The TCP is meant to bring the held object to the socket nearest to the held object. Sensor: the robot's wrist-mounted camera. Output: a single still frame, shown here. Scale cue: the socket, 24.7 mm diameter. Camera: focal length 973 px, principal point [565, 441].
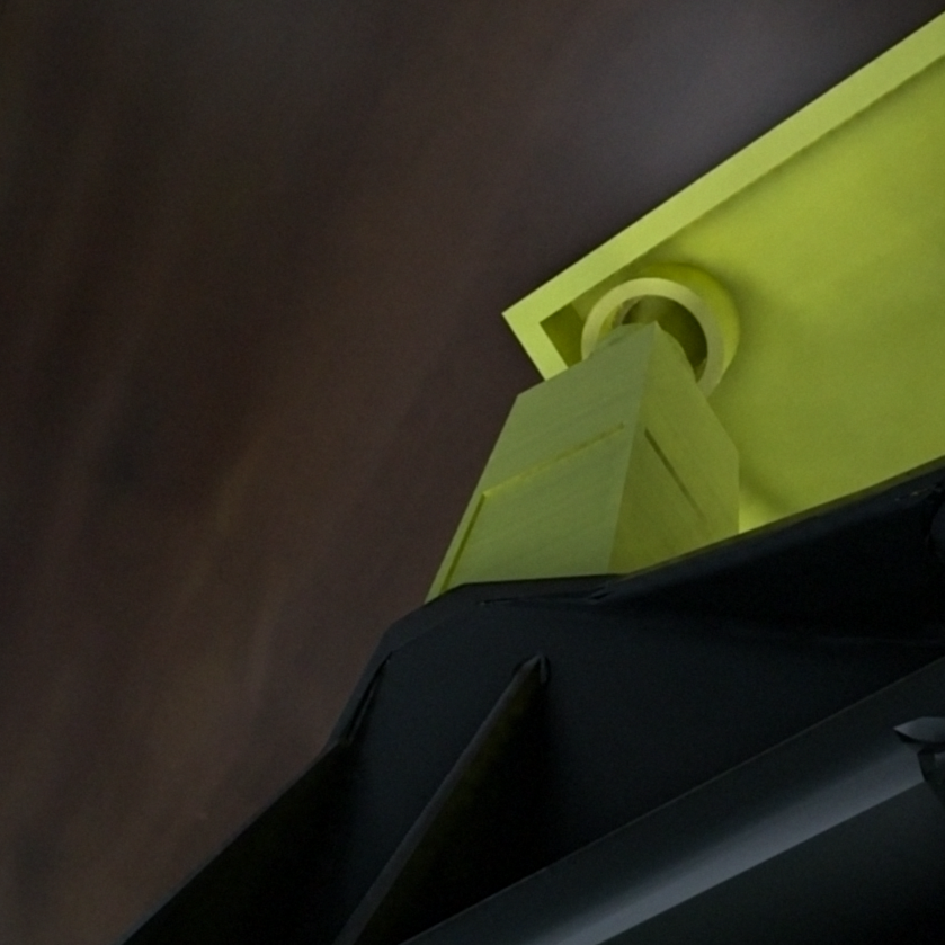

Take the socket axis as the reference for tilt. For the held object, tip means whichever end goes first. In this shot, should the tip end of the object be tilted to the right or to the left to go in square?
It should be tilted to the right.
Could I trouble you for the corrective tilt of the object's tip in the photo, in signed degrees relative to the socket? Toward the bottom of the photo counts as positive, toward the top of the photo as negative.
+10°
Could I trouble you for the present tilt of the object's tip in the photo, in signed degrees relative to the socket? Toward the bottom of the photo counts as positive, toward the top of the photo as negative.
-10°
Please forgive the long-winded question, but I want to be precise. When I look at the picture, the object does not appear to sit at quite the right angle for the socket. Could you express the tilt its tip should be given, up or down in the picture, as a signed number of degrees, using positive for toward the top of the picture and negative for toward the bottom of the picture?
-10°
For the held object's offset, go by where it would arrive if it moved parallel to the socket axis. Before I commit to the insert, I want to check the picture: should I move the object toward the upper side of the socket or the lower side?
Move it toward the upper side in the picture.
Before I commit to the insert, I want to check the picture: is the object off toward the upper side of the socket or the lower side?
It's off toward the lower side in the picture.
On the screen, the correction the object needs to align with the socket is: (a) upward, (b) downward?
(a) upward
